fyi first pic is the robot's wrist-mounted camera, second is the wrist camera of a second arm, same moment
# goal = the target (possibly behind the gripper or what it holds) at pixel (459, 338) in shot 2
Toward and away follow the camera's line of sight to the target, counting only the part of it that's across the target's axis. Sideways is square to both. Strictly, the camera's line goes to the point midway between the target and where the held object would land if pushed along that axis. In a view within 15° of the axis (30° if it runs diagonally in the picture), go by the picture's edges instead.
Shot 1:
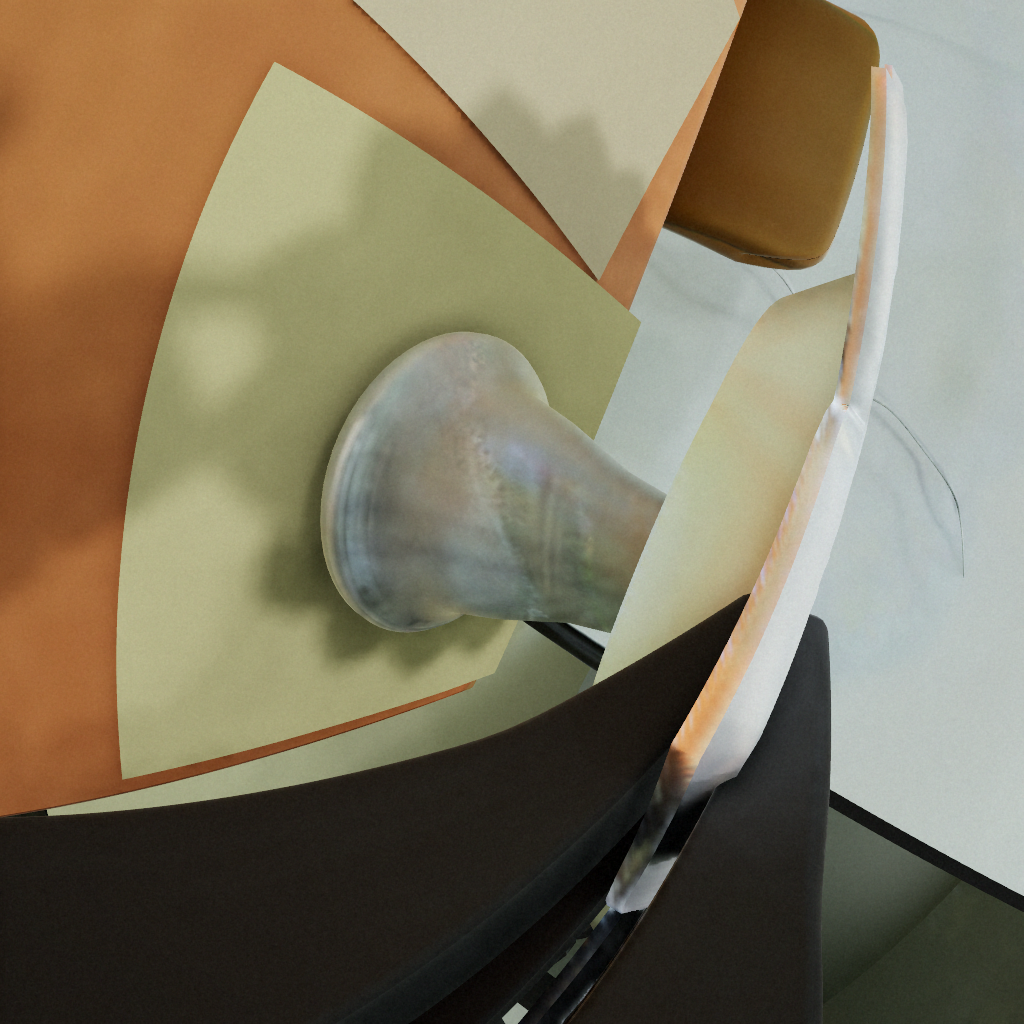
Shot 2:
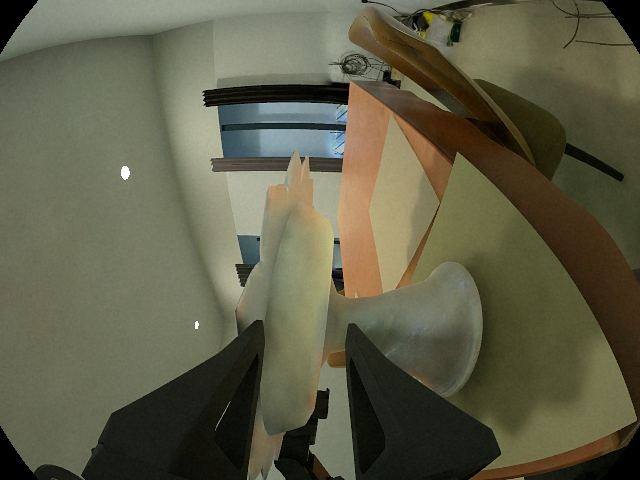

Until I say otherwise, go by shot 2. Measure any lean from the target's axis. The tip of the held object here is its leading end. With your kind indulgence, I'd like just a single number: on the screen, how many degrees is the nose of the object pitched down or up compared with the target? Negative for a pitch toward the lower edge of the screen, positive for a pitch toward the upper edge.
-6°
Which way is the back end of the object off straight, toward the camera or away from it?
Away from the camera, by 3°.
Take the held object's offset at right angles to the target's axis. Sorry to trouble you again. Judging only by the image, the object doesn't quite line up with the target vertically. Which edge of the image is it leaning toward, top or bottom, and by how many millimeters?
Top, 11.3 mm
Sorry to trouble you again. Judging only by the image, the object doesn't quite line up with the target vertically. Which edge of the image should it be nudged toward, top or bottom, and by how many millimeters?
Bottom, 11.3 mm
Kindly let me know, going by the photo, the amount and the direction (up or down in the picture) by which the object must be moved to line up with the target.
Down, 11.3 mm
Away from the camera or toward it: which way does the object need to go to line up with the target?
toward
